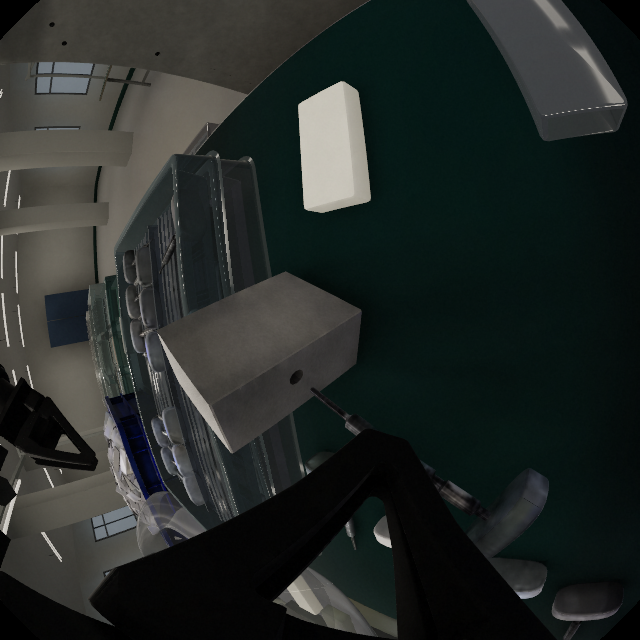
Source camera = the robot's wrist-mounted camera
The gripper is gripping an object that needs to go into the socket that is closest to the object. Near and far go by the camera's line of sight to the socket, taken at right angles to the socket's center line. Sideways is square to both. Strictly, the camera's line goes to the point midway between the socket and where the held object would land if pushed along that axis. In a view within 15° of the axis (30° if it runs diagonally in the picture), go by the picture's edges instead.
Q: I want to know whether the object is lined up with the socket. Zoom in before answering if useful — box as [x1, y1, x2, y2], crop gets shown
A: [260, 330, 380, 450]
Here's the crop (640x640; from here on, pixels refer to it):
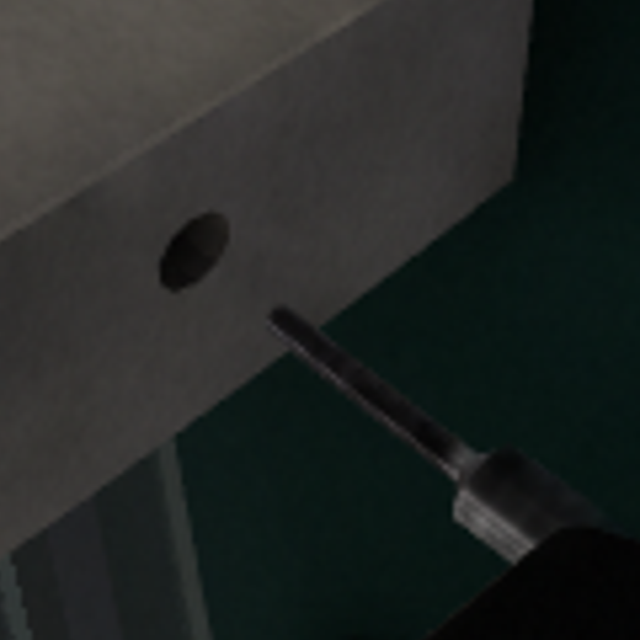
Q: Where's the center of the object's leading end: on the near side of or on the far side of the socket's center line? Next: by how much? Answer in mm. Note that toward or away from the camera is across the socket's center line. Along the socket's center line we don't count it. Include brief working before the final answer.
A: Leading end at (272, 314), socket at (194, 251)
Gap along the axis ≈ 6.5 mm
Pushed straight in, it lands at (208, 263)
Its miss has a component of 18.3 px to the far side
Scale that way ≈ 7.76 px/mm
Offset = 18.3 / 7.76 = 2.4 mm
Answer: far side, 2.4 mm
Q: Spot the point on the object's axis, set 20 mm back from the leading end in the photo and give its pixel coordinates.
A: (497, 491)
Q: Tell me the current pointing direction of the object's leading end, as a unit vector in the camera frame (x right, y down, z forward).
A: [-0.69, -0.43, 0.58]
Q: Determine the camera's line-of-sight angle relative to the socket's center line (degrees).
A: 58°
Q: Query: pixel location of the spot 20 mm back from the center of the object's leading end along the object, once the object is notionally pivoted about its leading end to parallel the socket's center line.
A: (499, 489)
